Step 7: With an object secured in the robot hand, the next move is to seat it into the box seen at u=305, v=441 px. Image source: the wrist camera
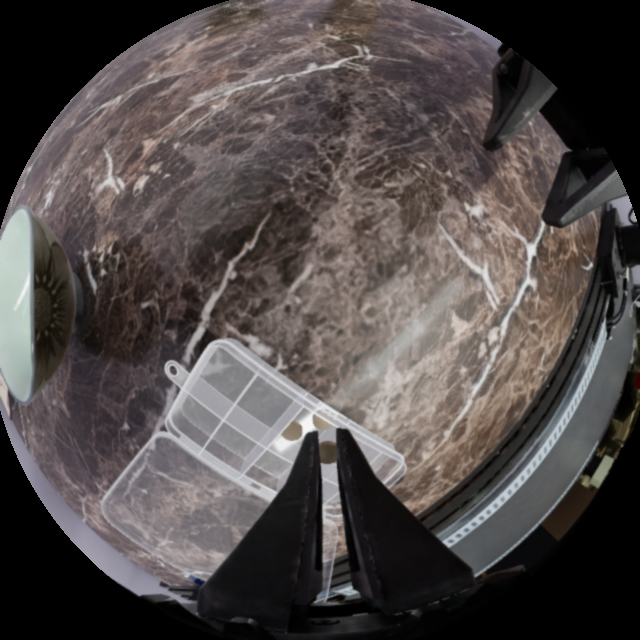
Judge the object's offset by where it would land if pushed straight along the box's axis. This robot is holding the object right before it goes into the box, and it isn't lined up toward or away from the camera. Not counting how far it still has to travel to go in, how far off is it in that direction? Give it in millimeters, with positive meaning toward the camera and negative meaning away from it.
-3 mm

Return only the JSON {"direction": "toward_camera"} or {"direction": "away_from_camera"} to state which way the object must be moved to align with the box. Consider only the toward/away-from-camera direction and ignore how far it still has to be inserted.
{"direction": "toward_camera"}

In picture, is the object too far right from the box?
Yes

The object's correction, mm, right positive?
-10 mm
